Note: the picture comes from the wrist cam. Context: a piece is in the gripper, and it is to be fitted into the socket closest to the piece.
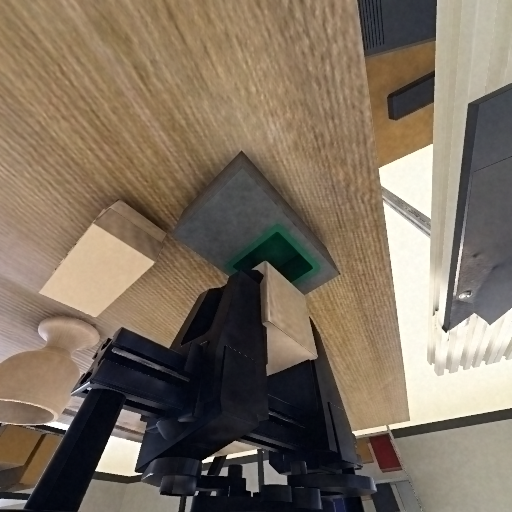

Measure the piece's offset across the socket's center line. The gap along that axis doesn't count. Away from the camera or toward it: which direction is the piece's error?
Away from the camera.

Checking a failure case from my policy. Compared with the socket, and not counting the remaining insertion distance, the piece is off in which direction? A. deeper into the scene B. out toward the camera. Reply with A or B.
A

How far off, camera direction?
2.7 mm too far from the camera.

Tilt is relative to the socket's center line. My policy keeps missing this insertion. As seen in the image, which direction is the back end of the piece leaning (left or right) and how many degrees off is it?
Left, 4 degrees

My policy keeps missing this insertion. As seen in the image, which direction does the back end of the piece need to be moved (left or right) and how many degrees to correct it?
Right, 4 degrees

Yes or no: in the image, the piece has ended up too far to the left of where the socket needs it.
Yes

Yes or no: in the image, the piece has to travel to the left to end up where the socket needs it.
No

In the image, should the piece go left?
No
